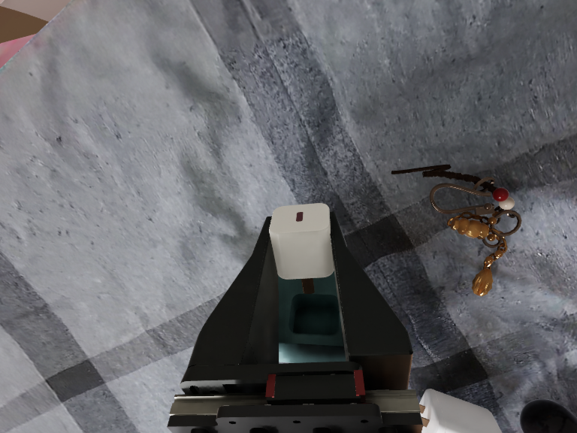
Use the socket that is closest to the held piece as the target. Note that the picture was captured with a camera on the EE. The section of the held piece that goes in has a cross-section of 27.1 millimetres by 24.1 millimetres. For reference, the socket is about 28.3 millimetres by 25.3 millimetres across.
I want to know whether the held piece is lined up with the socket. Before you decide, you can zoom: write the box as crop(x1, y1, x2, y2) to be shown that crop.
crop(240, 200, 410, 370)
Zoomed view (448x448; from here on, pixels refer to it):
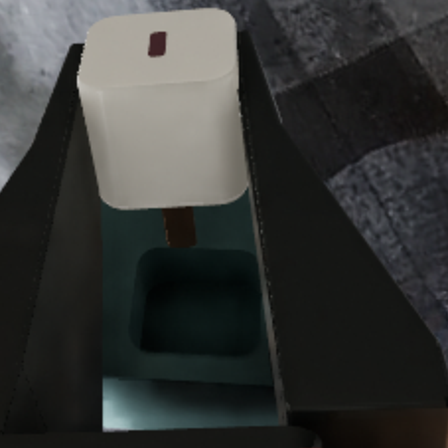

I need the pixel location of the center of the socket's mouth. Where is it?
[196, 299]

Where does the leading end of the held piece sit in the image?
[183, 223]

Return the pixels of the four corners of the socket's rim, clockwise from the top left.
[139, 246], [262, 250], [260, 358], [125, 351]

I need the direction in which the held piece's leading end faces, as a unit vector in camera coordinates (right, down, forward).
[0.14, 0.85, 0.51]

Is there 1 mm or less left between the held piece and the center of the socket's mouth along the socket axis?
No

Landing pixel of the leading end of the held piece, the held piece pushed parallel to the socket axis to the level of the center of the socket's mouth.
[190, 266]

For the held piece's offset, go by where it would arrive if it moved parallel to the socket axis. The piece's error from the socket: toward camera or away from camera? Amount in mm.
Away from camera, 8.1 mm.

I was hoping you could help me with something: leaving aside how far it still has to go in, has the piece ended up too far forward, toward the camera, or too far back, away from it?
back

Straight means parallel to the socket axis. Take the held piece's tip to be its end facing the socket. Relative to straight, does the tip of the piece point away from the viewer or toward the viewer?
toward

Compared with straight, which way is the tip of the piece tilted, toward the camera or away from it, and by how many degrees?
Toward the camera, 14.0°

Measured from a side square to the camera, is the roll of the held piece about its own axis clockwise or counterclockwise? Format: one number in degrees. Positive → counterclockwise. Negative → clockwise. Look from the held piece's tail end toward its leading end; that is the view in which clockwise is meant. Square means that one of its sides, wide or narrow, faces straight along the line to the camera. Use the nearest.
-7.1
